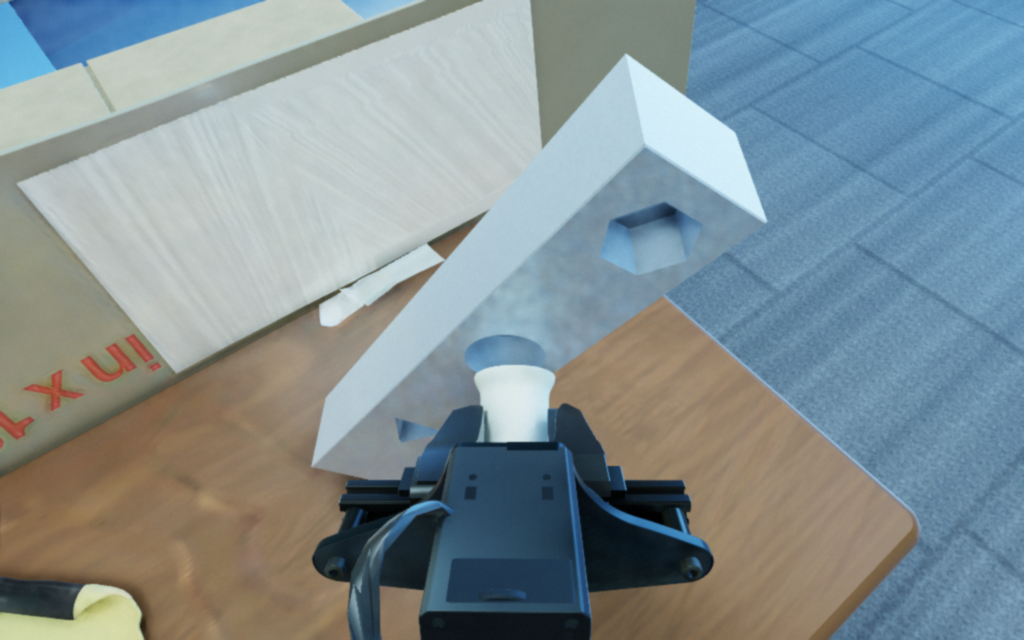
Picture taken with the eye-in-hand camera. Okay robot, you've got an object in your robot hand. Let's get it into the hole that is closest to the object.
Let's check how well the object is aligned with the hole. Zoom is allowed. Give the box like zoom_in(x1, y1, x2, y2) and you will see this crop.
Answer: zoom_in(430, 310, 620, 500)
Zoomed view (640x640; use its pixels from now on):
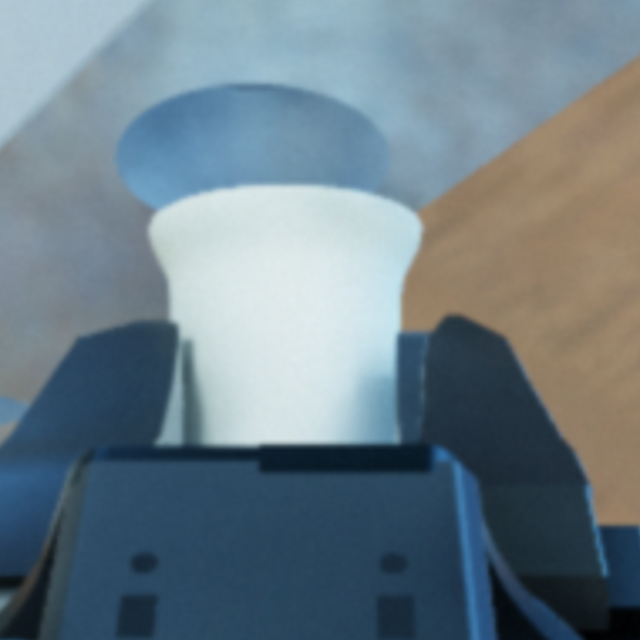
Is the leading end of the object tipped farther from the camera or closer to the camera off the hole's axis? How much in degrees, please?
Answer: 13° closer
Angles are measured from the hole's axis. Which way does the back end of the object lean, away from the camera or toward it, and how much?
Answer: Away from the camera, 13 degrees.
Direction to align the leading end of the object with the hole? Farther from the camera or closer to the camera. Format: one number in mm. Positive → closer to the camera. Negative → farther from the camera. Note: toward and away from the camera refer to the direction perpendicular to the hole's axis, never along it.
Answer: -2.0
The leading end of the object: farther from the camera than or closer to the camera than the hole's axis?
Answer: closer
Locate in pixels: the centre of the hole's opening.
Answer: [253, 161]
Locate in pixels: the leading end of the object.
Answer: [285, 227]
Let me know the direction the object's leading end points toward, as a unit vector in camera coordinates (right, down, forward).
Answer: [0.00, -0.92, 0.39]
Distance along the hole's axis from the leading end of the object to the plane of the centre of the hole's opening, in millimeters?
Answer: 9.8 mm
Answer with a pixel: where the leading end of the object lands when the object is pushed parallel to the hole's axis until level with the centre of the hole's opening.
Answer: [285, 152]
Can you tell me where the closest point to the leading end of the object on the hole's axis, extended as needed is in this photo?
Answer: [252, 236]
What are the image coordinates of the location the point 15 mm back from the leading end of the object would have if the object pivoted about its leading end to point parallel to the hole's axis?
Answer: [285, 350]
